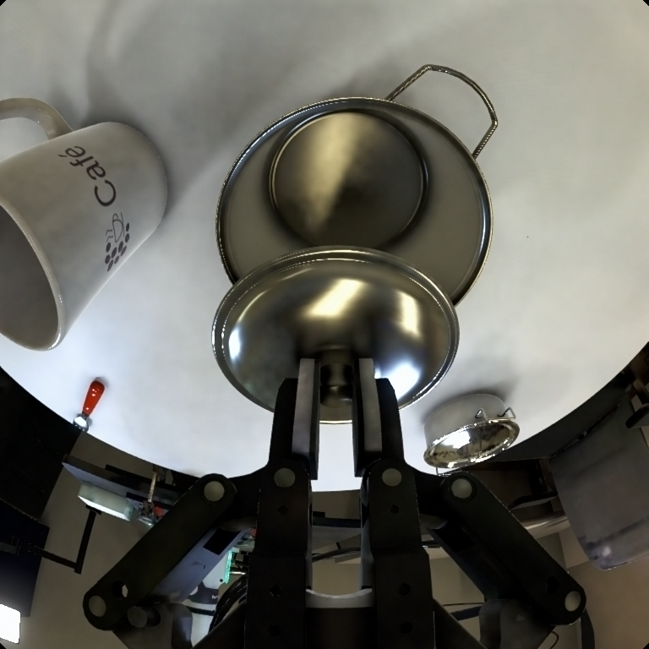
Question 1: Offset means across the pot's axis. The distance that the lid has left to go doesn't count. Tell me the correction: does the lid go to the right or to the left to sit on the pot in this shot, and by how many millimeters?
To the right, 10.2 millimeters
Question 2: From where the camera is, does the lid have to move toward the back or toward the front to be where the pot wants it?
front
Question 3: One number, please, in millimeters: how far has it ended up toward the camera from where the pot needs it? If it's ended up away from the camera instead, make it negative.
-42.2 mm
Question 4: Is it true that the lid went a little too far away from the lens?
Yes
